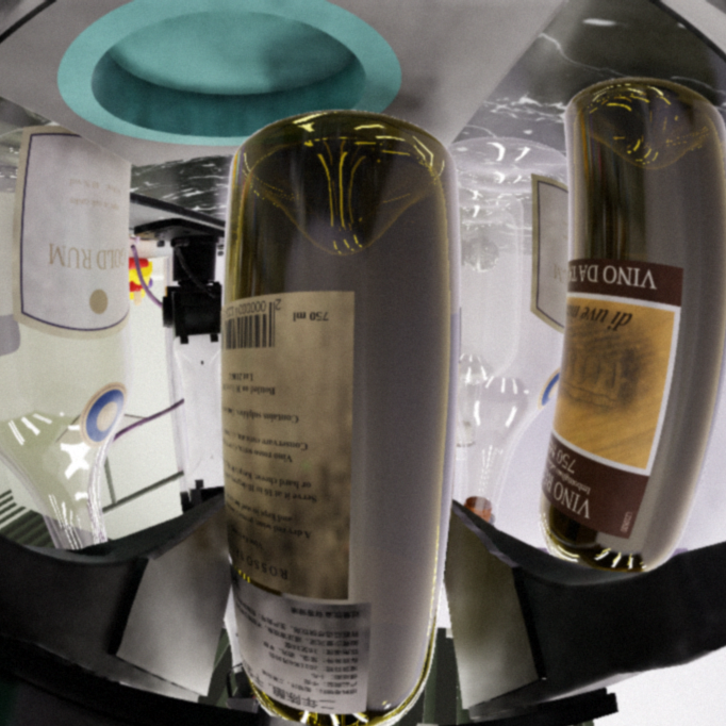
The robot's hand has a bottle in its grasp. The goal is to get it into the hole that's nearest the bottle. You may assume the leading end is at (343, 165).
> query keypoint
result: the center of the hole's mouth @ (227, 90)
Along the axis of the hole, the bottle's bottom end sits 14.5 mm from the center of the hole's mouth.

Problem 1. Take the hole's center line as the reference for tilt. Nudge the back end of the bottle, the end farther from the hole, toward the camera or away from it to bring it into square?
Away from it
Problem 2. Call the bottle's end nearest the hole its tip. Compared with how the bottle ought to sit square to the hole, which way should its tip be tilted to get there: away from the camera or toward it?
Toward it
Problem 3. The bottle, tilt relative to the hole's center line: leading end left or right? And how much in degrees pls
right, 1°
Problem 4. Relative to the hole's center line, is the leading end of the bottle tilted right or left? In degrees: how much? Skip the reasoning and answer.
right, 1°
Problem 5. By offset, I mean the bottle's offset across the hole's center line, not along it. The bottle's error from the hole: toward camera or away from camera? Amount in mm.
Away from camera, 29 mm.
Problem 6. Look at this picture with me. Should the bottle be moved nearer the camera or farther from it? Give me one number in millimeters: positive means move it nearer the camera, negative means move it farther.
+29 mm
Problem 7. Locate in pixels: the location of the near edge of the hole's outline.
(206, 11)
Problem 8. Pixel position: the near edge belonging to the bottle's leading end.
(363, 106)
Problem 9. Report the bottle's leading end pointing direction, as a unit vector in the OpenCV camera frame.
[0.02, -0.99, -0.11]
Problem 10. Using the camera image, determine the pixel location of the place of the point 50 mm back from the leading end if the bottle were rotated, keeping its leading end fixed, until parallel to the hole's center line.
(341, 305)
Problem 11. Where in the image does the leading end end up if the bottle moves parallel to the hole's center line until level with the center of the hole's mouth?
(344, 128)
